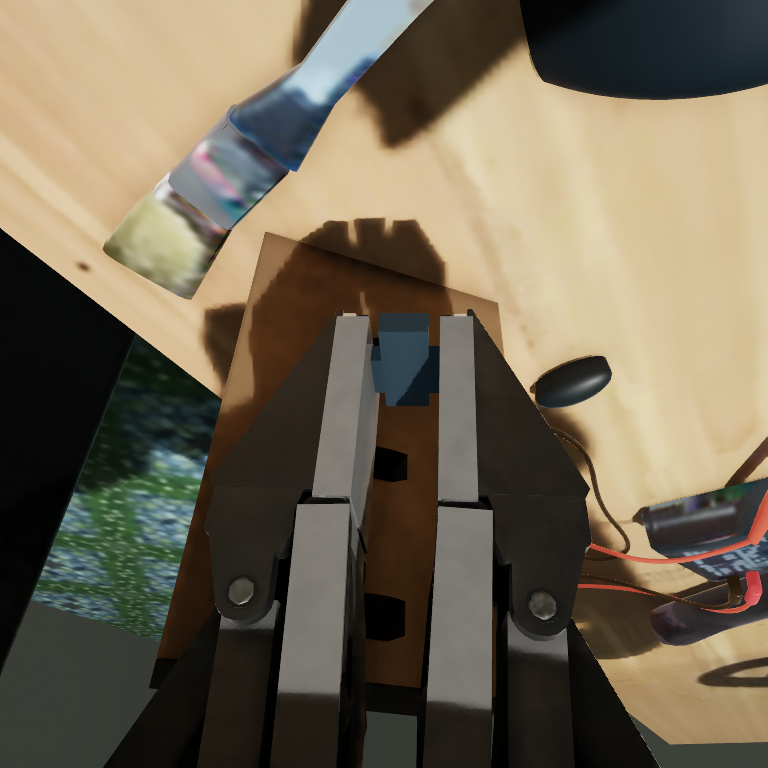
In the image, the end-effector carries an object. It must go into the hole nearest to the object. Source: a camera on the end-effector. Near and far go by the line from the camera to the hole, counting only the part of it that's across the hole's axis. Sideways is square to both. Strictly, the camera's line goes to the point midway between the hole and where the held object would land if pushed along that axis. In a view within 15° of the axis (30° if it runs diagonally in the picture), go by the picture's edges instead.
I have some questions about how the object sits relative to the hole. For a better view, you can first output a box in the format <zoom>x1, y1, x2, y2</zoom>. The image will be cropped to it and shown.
<zoom>250, 270, 510, 530</zoom>
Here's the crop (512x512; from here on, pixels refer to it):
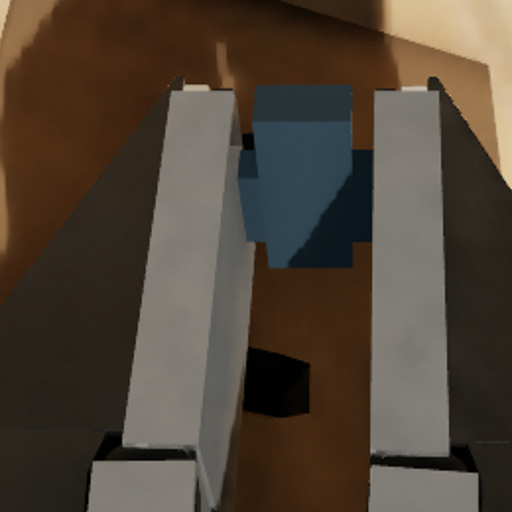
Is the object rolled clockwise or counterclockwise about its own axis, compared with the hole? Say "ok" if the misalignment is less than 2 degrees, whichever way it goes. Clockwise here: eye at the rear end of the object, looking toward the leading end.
ok
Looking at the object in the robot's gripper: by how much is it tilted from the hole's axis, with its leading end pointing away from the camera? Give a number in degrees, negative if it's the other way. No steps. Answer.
12.8
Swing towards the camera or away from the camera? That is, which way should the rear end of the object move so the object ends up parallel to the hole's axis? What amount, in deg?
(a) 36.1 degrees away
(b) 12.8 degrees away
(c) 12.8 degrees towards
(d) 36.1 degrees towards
b
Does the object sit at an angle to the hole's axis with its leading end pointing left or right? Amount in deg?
Right, 20.6 degrees
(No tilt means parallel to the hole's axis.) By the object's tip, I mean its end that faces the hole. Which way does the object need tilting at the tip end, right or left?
Left
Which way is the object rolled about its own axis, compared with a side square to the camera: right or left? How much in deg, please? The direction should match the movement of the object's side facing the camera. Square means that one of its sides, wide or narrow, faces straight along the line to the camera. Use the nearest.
Left, 4.3 degrees
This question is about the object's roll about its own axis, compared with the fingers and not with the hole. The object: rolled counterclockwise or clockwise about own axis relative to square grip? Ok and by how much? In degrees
Counterclockwise, 0.8 degrees
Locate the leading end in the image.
[311, 248]
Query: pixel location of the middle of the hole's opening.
[240, 376]
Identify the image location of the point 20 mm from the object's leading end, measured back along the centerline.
[304, 126]
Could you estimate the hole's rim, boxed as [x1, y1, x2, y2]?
[166, 334, 310, 418]
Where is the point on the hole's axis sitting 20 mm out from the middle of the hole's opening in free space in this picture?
[298, 294]
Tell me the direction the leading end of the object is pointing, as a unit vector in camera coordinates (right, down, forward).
[0.07, 0.59, 0.80]
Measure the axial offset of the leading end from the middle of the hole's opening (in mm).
28.3 mm
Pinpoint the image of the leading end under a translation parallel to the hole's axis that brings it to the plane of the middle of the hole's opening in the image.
[227, 371]
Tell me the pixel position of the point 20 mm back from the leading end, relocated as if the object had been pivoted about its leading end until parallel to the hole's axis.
[390, 133]
